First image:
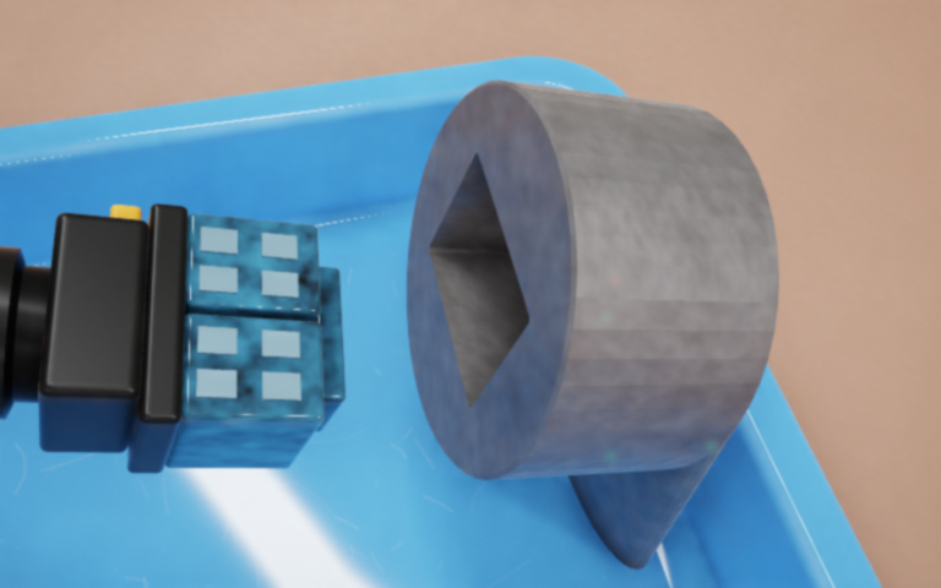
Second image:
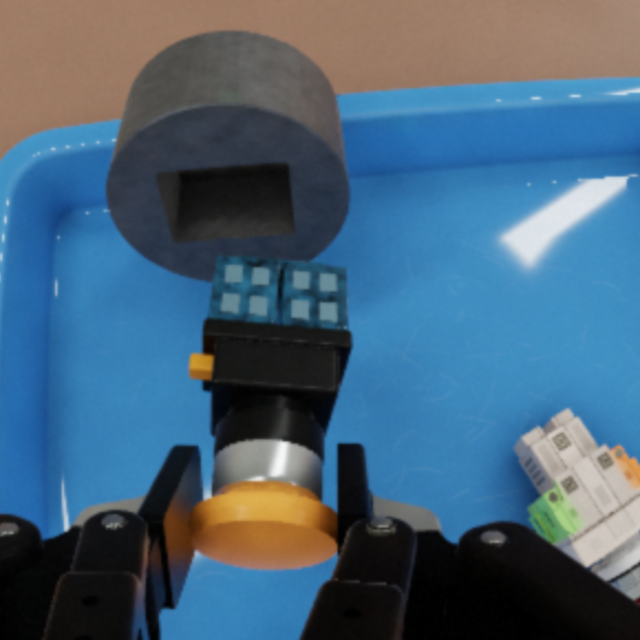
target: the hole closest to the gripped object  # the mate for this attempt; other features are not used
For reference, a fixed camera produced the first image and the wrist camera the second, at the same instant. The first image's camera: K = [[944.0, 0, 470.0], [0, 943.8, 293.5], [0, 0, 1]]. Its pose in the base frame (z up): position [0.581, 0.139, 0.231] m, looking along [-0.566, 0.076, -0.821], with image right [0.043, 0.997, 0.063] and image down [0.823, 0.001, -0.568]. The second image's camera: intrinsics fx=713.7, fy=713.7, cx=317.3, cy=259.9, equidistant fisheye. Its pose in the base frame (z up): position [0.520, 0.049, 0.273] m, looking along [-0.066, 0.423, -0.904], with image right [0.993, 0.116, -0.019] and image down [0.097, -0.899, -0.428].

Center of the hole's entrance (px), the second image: (227, 204)
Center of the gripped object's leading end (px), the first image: (331, 350)
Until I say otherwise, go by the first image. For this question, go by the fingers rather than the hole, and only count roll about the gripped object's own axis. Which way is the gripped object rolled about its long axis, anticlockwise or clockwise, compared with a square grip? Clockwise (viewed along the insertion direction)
Clockwise
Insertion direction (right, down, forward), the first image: [0.91, 0.03, 0.41]
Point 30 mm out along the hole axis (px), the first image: (321, 274)
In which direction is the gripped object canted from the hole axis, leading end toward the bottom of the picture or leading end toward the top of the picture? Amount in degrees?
3° down
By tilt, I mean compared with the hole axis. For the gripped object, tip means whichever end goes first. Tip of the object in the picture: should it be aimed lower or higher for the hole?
higher
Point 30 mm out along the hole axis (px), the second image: (223, 277)
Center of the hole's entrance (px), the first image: (473, 280)
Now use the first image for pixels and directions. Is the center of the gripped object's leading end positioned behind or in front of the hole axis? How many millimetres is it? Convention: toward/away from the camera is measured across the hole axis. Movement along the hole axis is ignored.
8 mm in front
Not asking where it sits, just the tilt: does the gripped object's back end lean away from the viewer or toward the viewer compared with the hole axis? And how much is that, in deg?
2° away
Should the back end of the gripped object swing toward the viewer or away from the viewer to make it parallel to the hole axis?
Toward
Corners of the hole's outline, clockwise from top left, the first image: (477, 150), (530, 320), (469, 409), (428, 248)
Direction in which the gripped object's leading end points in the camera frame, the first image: [0.92, 0.08, 0.37]
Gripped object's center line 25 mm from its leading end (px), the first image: (180, 342)
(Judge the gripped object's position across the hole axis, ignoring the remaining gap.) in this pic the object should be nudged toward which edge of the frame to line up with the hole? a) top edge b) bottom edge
a
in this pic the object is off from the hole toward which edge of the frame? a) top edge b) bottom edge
b
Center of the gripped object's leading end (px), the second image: (278, 277)
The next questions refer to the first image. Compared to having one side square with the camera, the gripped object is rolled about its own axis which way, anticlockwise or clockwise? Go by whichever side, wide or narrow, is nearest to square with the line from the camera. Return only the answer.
Anticlockwise
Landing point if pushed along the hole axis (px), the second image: (276, 204)
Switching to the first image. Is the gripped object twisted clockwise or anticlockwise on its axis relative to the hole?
Clockwise
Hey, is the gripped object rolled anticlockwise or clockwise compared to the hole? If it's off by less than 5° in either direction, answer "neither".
Clockwise
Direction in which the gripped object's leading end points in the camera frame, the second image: [0.01, -0.74, 0.67]
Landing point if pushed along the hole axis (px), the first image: (488, 350)
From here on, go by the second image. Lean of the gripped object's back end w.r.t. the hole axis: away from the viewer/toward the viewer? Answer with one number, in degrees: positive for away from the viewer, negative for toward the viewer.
0
